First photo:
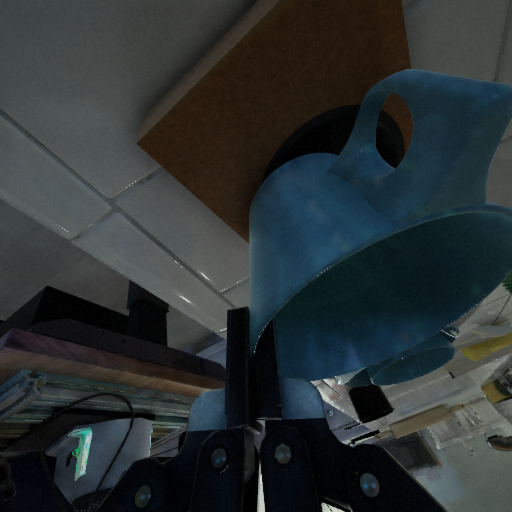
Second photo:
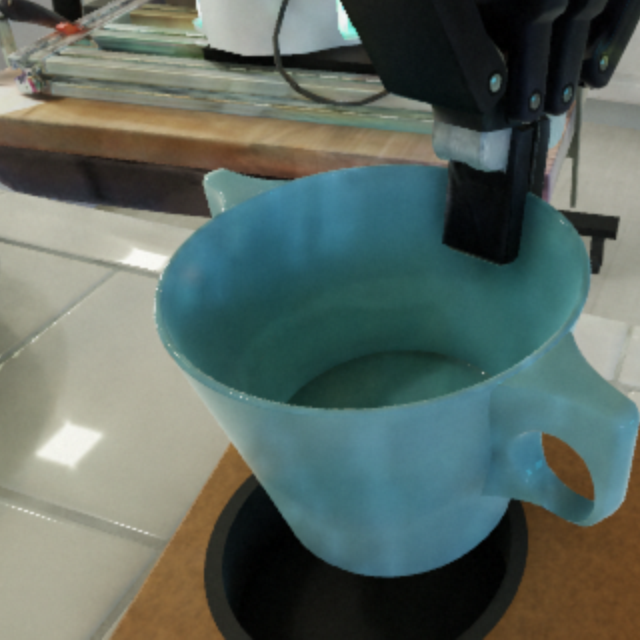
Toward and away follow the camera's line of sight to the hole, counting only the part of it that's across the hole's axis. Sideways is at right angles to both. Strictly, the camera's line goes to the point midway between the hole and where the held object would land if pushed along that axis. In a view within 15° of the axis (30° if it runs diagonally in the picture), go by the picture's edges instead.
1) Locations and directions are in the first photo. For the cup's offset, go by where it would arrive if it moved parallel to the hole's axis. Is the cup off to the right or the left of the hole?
It's off to the left.

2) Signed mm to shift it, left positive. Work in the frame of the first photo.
-17 mm
